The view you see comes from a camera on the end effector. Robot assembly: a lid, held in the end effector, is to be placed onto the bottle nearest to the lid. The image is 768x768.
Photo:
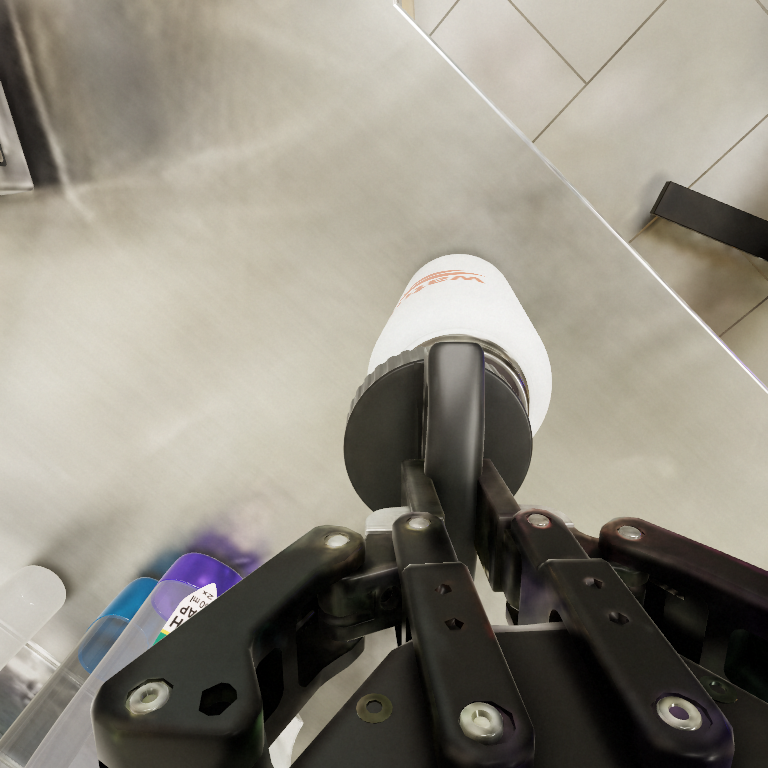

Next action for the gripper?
Tilt the lid's tail end 7.4° left and 3.2° farther from the camera, pivoting on its leading end. Move the lid 9.6 mm right. Then slide it straight on.
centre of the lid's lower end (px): (433, 430)
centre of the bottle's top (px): (457, 414)
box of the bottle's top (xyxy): [388, 347, 527, 475]
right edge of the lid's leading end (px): (520, 431)
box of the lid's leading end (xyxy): [346, 345, 520, 509]
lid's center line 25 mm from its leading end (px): (439, 455)
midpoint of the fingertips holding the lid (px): (444, 487)
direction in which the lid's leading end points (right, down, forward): [-0.01, -0.27, 0.96]
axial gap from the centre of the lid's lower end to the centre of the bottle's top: 21.8 mm
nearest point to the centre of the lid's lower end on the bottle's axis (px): (457, 435)
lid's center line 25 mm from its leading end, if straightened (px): (430, 459)
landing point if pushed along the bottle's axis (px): (435, 410)
